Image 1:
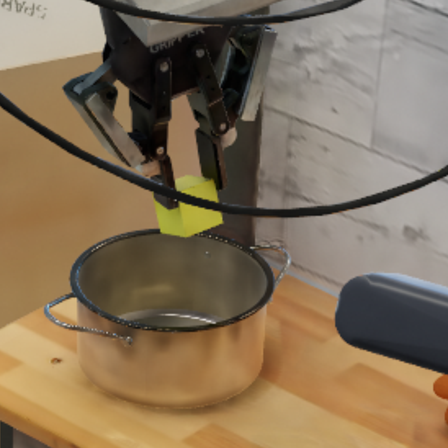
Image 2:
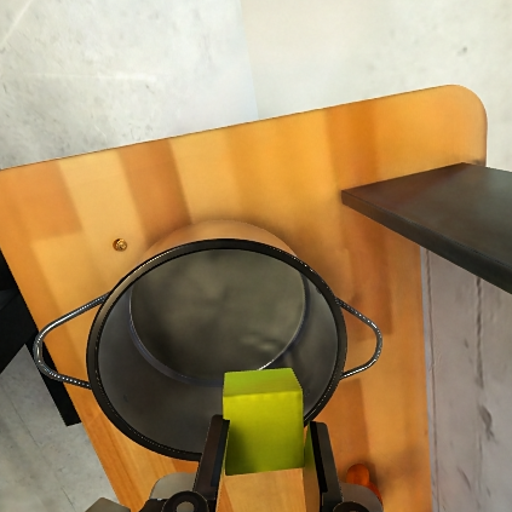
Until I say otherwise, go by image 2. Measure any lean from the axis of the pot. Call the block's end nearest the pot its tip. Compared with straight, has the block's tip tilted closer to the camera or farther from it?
Farther from the camera.

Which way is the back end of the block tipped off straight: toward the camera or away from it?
The back end is tipped toward the camera.

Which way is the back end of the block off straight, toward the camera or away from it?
Toward the camera, by 19°.

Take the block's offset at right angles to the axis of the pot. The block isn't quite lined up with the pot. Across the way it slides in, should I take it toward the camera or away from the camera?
toward

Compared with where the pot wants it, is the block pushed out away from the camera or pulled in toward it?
Pushed out

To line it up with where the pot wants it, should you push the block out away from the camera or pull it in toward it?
Pull in

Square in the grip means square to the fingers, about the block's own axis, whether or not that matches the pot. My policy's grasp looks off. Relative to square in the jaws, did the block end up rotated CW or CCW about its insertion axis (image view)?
CCW

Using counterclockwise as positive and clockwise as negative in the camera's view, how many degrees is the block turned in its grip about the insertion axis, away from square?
+8°

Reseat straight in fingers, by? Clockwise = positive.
+8°

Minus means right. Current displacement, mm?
-13.6 mm

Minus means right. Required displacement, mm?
13.6 mm

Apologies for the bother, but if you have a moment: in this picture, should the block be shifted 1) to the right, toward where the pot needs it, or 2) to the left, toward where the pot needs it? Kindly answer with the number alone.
2
